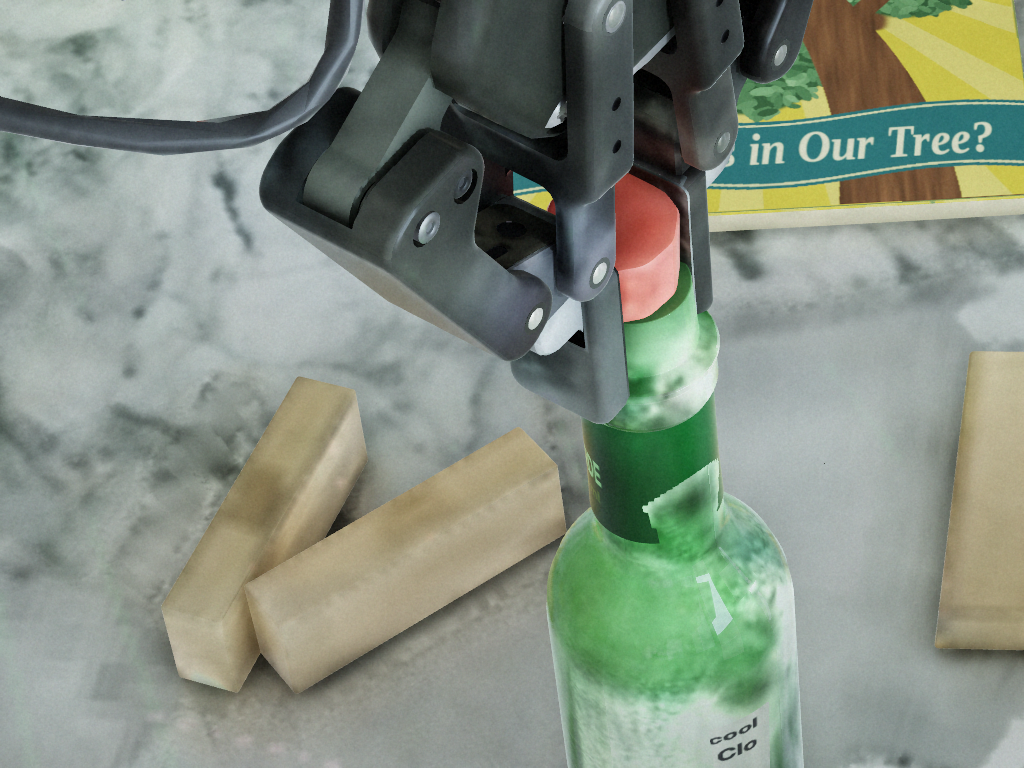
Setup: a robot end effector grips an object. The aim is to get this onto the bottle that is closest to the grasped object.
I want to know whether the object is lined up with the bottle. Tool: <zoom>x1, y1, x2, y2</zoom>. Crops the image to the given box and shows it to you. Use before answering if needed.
<zoom>520, 70, 830, 380</zoom>
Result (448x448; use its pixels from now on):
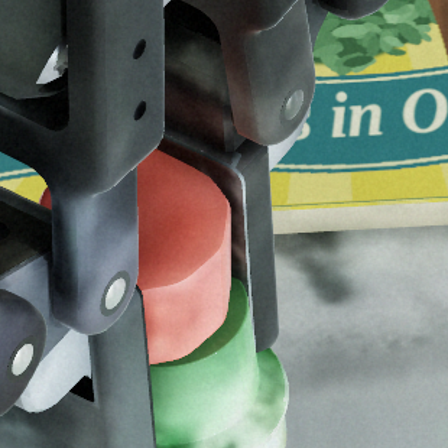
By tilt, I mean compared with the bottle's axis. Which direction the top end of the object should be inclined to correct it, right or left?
It should be inclined to the left.
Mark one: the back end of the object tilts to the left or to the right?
right
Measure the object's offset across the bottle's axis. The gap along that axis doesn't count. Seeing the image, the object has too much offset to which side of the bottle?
The left
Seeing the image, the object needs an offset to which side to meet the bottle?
The right
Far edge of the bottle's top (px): [158, 248]
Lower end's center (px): [134, 294]
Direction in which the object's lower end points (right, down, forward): [0.03, 0.62, 0.78]
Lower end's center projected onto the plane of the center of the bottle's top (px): [135, 308]
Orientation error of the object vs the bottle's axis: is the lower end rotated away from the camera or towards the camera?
Away
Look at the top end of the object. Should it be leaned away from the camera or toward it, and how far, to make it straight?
Away from the camera, 4 degrees
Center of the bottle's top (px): [164, 307]
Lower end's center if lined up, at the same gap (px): [163, 293]
